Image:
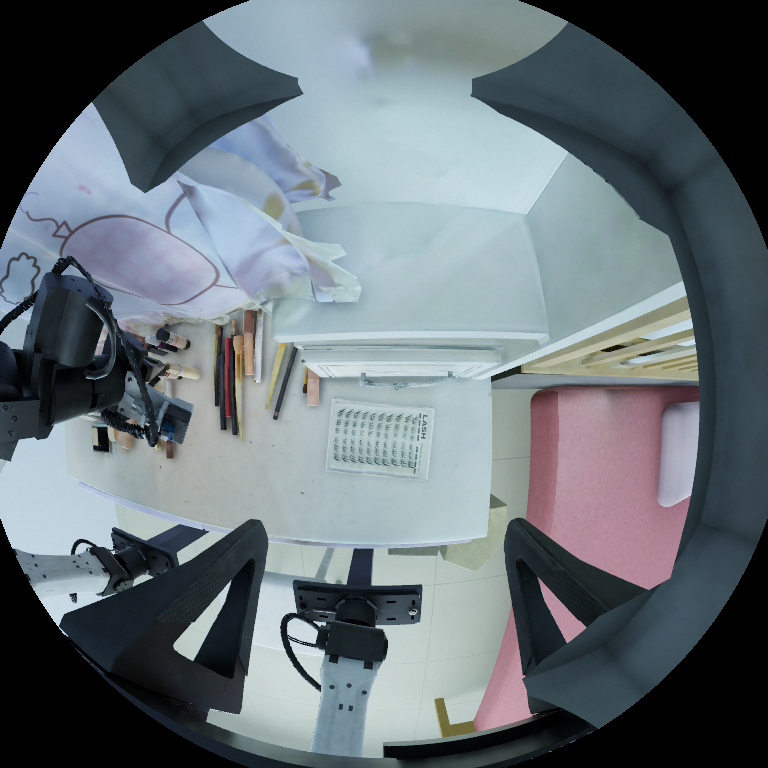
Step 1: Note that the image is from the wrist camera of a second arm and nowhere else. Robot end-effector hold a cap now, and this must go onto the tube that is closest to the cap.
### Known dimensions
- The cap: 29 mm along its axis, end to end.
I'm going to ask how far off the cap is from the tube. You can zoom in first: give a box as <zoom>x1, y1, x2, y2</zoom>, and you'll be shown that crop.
<zoom>110, 330, 210, 430</zoom>
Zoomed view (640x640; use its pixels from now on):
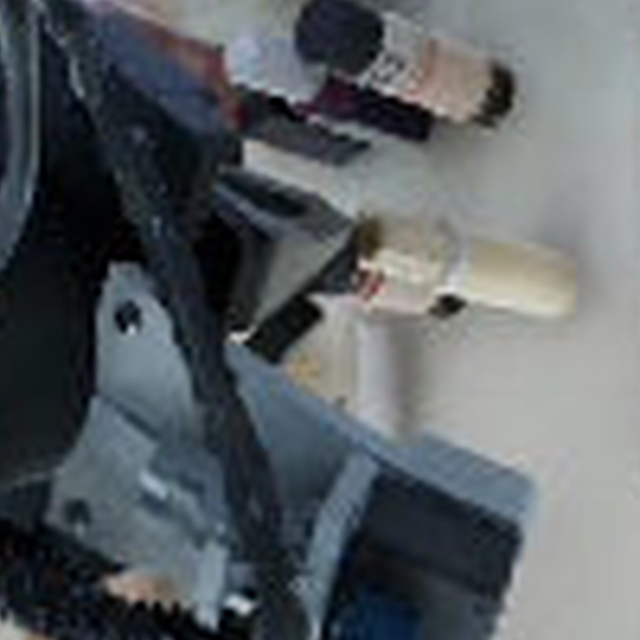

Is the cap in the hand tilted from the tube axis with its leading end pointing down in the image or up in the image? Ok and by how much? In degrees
Unclear from this view: somewhere between 28 degrees up and 2 degrees down. A closer look or another angle would help.

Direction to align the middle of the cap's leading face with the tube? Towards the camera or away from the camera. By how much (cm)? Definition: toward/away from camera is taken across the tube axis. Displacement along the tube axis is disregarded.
Can't tell exactly from this view: probably between 0.9 cm towards and 0.1 cm away. I'd look again from closer, or from another side.

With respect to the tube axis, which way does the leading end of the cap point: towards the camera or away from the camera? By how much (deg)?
Hard to tell from this view: somewhere between 26 degrees towards and 3 degrees away. A closer look or another angle would help.
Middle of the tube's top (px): (365, 236)
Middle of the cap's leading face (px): (341, 257)
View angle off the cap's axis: 57 degrees
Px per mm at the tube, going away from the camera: 2.9
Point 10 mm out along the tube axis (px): (337, 229)
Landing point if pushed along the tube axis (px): (354, 260)
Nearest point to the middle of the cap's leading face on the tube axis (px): (352, 233)
